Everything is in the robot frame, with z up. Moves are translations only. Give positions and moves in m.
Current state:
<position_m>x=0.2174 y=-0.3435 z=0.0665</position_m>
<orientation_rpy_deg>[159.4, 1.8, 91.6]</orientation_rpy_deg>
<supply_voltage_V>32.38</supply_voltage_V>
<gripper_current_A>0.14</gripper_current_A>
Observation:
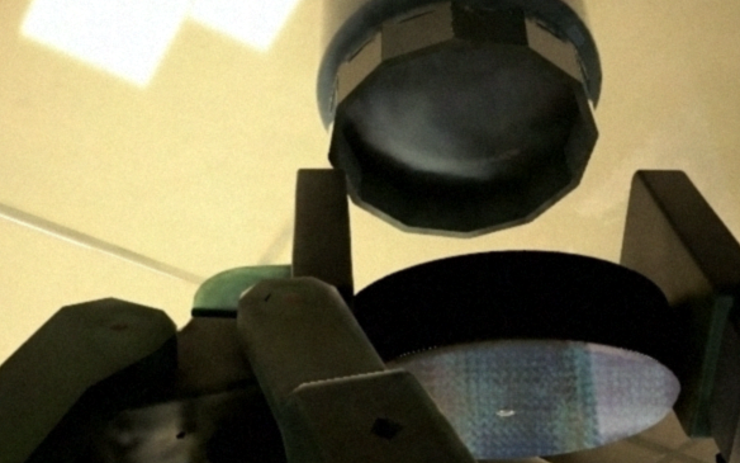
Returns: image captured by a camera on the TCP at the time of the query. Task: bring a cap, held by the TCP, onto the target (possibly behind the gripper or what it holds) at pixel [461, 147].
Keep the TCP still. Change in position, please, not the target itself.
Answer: x=0.0000 y=0.0000 z=0.0000
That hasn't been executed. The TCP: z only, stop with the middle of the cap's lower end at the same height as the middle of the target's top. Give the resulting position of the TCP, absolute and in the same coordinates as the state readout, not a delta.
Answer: x=0.2174 y=-0.3435 z=0.0428
